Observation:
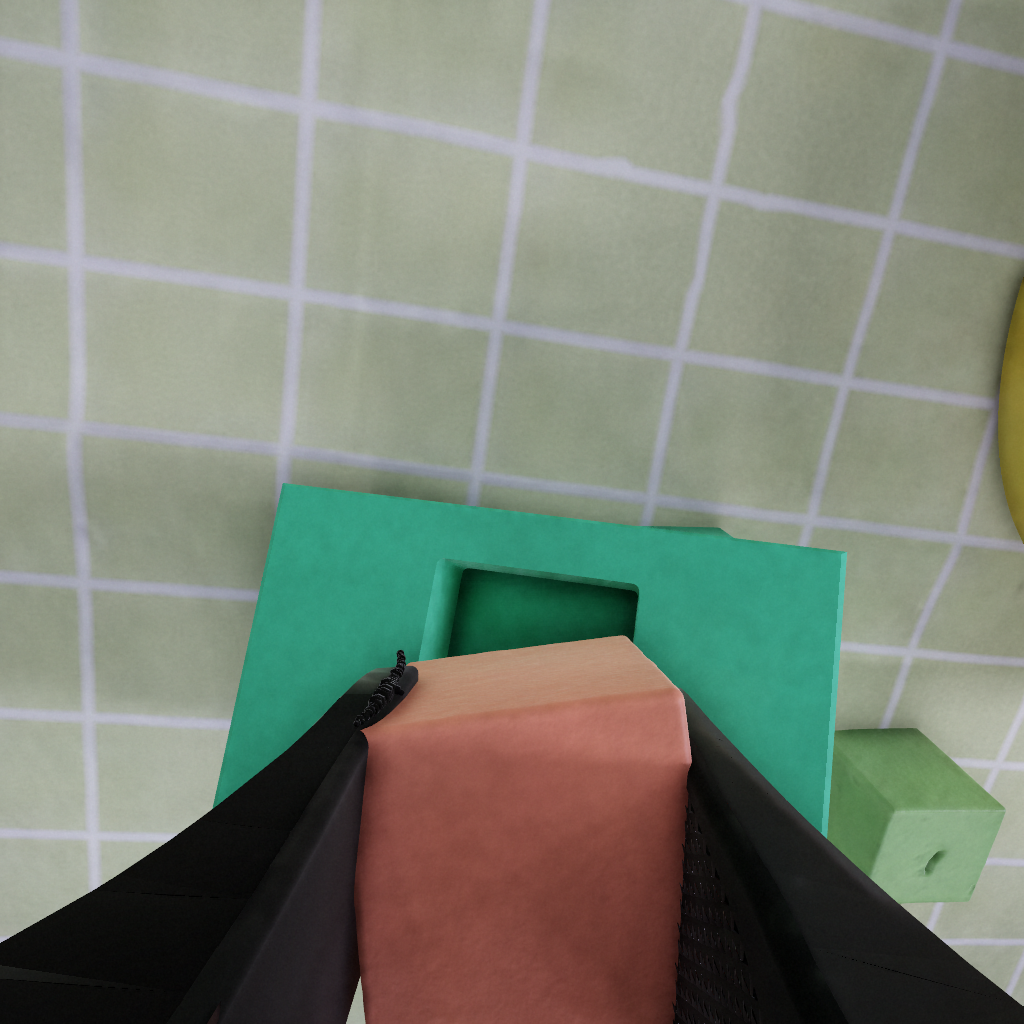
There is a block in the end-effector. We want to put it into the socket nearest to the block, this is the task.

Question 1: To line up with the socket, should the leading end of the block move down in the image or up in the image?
Up
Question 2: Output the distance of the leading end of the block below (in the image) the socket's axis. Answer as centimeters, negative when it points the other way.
1.20
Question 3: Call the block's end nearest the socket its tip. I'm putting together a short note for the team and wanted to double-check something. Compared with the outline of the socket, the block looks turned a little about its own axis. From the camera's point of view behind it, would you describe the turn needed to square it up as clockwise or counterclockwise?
Clockwise
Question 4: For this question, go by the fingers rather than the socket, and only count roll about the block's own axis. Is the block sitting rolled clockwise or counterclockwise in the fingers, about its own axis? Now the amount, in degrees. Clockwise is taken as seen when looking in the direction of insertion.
Counterclockwise, 12.0°
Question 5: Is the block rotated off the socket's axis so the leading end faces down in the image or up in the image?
Up
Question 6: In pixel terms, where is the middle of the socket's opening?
(518, 678)
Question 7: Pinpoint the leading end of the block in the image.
(530, 765)
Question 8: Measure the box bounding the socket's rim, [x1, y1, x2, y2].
[398, 555, 641, 816]
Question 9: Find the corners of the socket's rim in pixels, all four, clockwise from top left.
(435, 555), (641, 584), (612, 816), (398, 770)
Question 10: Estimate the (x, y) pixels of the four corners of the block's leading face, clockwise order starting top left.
(402, 662), (629, 634), (661, 870), (430, 896)
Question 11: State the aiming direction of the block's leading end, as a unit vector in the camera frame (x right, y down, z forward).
[0.03, 0.03, 1.00]
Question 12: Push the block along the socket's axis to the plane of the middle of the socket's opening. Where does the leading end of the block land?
(539, 753)
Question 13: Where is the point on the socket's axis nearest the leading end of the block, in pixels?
(508, 682)
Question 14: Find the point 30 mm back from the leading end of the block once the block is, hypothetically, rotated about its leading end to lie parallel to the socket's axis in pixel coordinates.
(486, 823)
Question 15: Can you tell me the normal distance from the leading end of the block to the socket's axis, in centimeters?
1.24 cm
